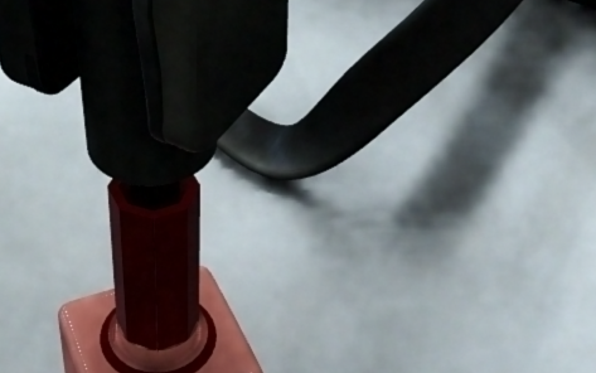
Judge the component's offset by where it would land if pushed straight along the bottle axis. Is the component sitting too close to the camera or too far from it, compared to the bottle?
Too close
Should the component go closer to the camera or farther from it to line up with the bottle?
Farther
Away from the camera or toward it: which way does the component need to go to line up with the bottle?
away
